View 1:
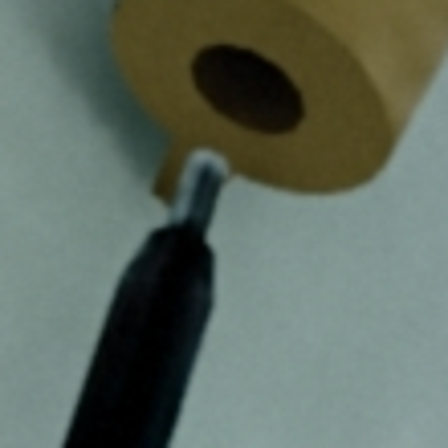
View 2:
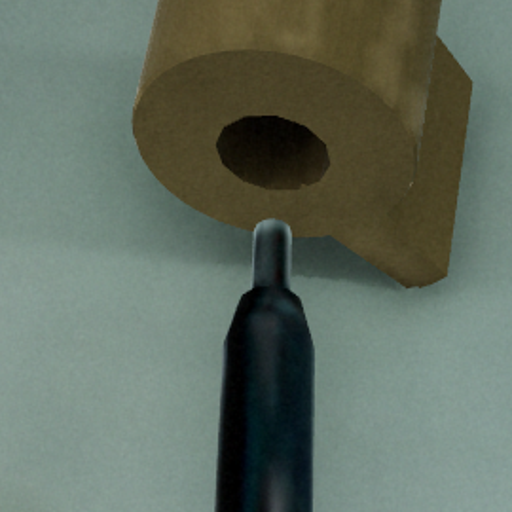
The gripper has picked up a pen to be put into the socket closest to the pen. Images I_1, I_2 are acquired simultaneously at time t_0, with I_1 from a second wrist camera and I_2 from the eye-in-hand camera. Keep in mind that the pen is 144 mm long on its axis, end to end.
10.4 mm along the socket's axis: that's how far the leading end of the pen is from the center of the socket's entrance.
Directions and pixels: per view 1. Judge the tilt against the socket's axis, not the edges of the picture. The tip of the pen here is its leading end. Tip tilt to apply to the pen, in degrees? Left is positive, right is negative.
-12°
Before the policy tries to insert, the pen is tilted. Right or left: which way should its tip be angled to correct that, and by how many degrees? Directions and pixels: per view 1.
Right, 12 degrees
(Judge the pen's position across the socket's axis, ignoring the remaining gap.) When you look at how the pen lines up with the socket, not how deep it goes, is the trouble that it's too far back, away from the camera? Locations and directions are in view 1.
Yes
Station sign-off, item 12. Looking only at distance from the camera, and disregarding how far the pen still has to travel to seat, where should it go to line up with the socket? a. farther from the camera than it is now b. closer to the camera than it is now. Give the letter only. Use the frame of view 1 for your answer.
b
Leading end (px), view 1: [207, 163]
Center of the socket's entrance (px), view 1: [246, 90]
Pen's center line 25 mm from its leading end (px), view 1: [145, 355]
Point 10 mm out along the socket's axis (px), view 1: [207, 150]
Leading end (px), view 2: [272, 231]
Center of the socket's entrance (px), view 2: [272, 154]
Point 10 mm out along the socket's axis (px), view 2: [259, 224]
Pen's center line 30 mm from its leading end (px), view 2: [266, 440]
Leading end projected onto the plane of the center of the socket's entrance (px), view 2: [285, 160]
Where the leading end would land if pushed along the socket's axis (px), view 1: [248, 100]
